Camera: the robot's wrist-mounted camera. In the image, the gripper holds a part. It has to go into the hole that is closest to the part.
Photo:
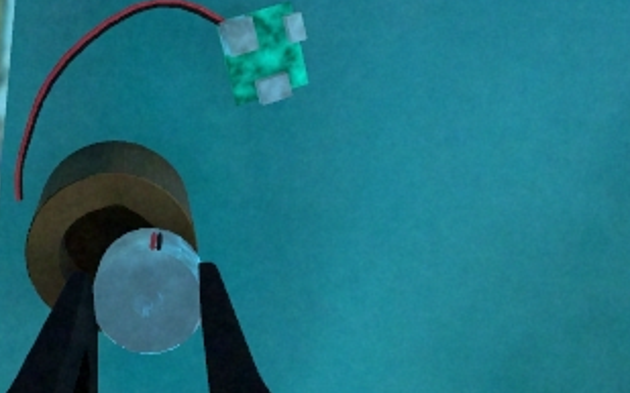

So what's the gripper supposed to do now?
Tilt the part's back end 4° to the right and 6° away from the viewer, pivoting on its leading end. Shift the part 9 mm to the left and 3 mm toward the viewer. Then push it straight in.
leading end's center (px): (150, 279)
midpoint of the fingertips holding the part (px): (146, 282)
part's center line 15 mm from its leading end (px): (147, 308)
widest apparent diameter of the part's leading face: 106 px
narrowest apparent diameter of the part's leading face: 102 px
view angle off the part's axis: 22°
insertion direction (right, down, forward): [-0.05, -0.21, 0.98]
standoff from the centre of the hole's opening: 6 mm
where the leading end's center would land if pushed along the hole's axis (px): (150, 266)
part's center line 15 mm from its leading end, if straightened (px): (152, 314)
